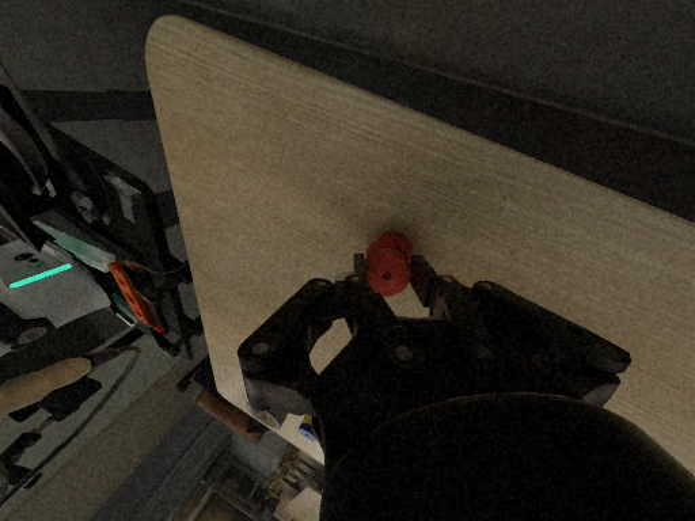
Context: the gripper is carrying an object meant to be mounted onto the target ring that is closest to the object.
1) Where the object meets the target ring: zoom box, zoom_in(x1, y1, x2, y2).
zoom_in(280, 170, 420, 310)
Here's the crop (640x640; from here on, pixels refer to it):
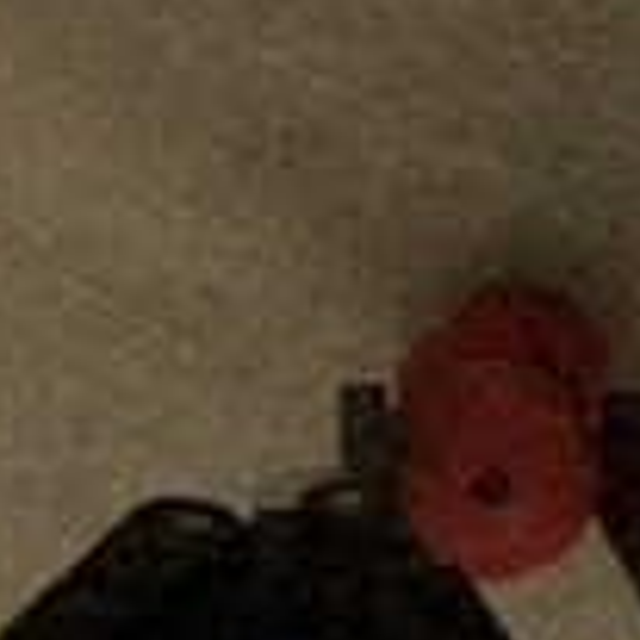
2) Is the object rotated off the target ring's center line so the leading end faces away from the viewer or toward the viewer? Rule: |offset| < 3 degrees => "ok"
Away
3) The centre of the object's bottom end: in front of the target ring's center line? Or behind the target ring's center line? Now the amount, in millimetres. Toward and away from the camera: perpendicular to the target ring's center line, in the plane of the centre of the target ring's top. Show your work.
Leading end at (480, 462), target ring at (488, 410)
Gap along the axis ≈ 17.9 mm
Pushed straight on, it lands at (505, 408)
Its miss has a component of 9.4 px toward the viewer
Scale that way ≈ 4.49 px/mm
Offset = 9.4 / 4.49 = 2.1 mm
Final answer: In front, 2.1 mm
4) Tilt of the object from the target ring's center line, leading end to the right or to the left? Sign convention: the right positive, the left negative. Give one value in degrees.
-18
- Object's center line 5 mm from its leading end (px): (485, 473)
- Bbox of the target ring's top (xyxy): [394, 322, 590, 492]
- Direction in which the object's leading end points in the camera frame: [-0.03, -0.34, 0.94]
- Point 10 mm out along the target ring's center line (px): (474, 439)
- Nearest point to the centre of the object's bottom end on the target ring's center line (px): (462, 464)
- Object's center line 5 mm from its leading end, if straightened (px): (472, 479)
